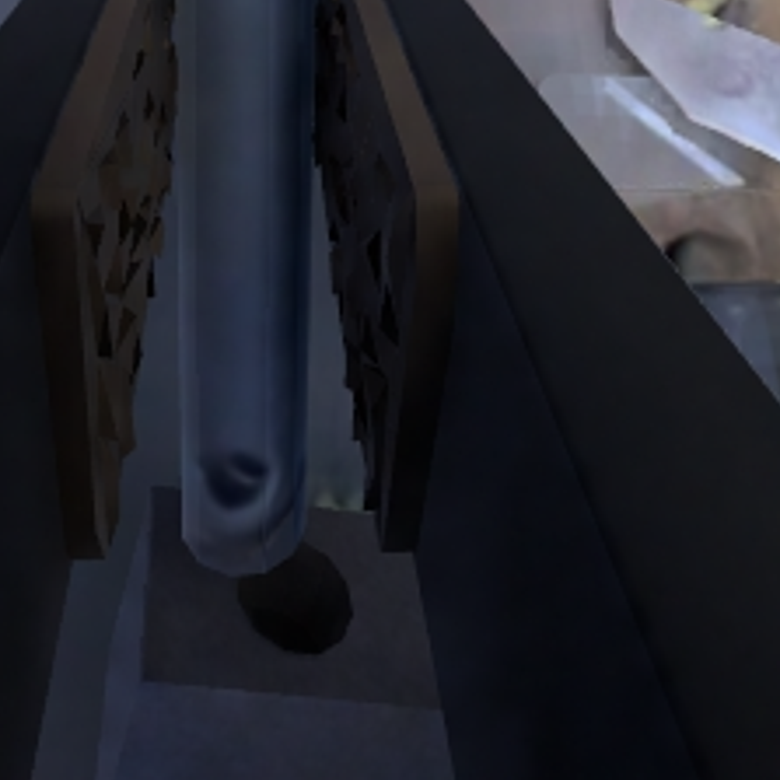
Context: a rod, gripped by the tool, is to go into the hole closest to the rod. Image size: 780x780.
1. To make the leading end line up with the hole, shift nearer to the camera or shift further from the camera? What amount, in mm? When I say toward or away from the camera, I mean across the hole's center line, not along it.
further, 6.9 mm

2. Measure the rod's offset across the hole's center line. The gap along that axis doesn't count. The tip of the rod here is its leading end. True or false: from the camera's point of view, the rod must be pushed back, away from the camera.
True

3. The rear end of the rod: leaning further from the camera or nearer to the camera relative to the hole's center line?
nearer

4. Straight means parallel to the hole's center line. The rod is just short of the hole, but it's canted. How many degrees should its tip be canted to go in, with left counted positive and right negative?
+12.9°

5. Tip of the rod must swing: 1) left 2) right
1

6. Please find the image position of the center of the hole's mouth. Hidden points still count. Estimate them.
(294, 591)

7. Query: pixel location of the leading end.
(243, 517)

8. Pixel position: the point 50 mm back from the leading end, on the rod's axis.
(245, 97)

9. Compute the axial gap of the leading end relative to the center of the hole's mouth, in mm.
13.0 mm

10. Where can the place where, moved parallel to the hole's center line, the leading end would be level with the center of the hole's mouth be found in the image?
(216, 613)

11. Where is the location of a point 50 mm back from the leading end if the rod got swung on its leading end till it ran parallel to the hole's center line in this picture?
(360, 106)

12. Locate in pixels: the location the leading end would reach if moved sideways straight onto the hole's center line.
(321, 500)
